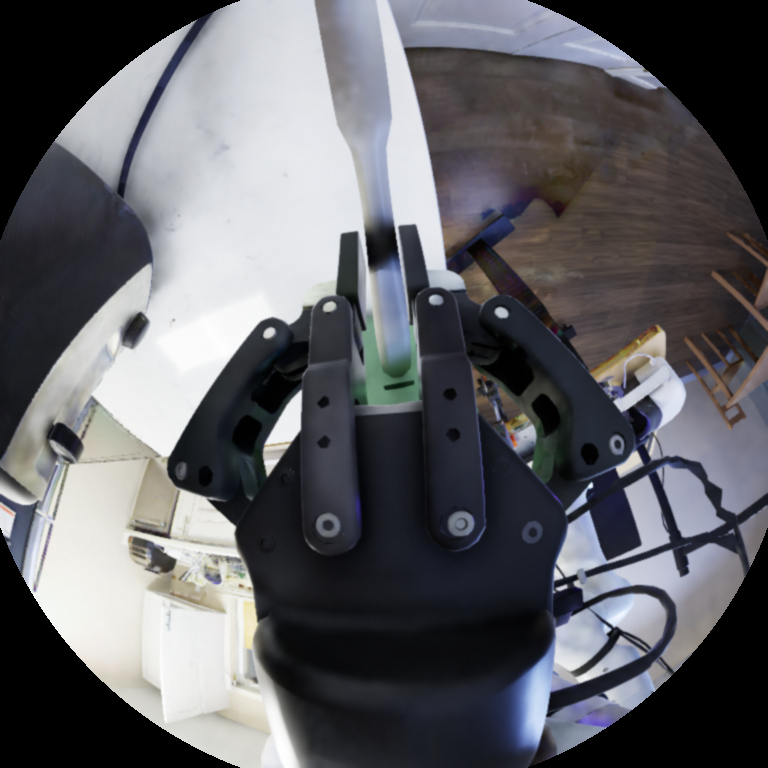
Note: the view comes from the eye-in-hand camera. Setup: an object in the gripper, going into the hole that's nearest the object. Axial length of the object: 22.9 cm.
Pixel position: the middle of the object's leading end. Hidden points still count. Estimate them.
[397, 376]
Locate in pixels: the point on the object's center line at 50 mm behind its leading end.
[388, 303]
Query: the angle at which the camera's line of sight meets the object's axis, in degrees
43°
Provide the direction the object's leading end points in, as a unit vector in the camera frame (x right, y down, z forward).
[0.11, 0.66, 0.74]
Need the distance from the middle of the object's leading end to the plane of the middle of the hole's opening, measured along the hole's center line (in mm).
2 mm
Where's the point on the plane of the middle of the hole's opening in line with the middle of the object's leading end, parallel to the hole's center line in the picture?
[398, 378]
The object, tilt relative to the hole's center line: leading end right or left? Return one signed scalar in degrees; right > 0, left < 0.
-6
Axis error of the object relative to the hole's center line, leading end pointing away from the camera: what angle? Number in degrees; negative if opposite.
+1
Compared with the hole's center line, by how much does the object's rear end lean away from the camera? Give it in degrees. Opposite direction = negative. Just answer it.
-1
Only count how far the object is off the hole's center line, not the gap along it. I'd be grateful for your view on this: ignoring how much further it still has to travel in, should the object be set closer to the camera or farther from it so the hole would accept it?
closer
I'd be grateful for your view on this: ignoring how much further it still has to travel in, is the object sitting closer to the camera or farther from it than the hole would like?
farther
